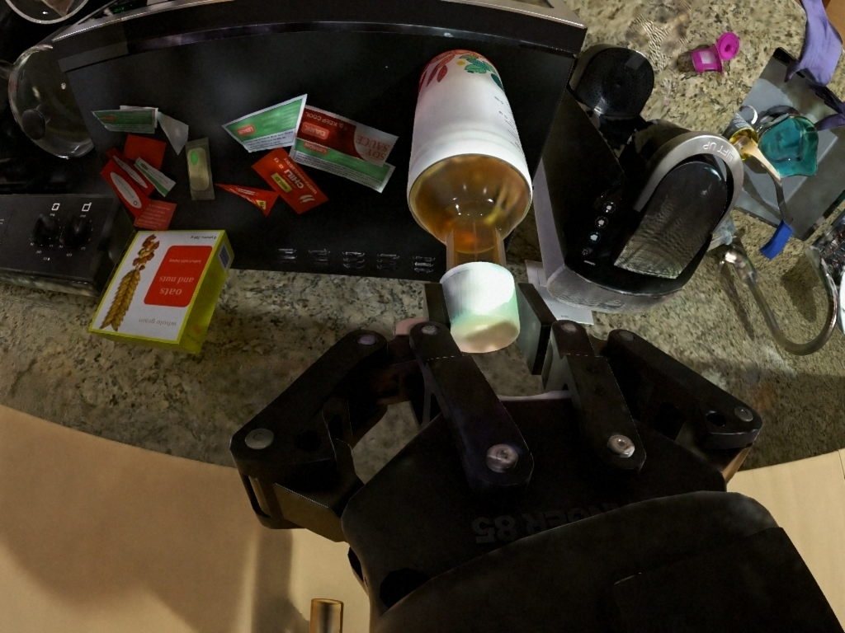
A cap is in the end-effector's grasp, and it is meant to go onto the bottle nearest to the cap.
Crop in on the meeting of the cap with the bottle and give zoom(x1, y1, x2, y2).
zoom(410, 220, 550, 360)
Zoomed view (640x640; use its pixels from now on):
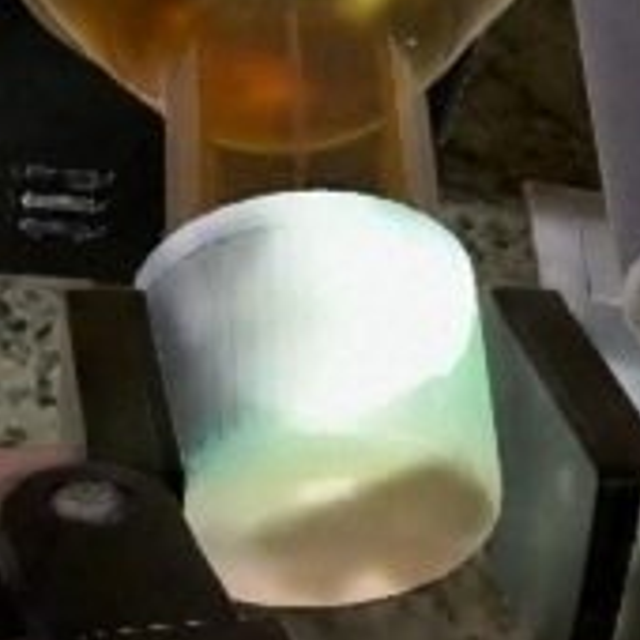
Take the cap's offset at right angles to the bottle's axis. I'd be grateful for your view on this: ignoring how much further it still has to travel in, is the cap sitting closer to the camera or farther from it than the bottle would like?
closer
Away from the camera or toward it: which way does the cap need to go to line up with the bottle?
away
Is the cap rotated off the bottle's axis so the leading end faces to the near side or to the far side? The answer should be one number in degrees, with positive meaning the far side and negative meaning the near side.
-0.8
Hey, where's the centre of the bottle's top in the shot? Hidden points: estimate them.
(305, 259)
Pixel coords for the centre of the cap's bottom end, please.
(302, 297)
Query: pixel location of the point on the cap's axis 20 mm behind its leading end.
(313, 483)
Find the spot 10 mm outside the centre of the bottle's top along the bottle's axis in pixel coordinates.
(311, 343)
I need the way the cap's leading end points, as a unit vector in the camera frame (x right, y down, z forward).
[0.02, -0.84, 0.54]
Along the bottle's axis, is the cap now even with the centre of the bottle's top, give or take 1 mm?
no
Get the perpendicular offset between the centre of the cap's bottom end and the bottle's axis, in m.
0.004 m
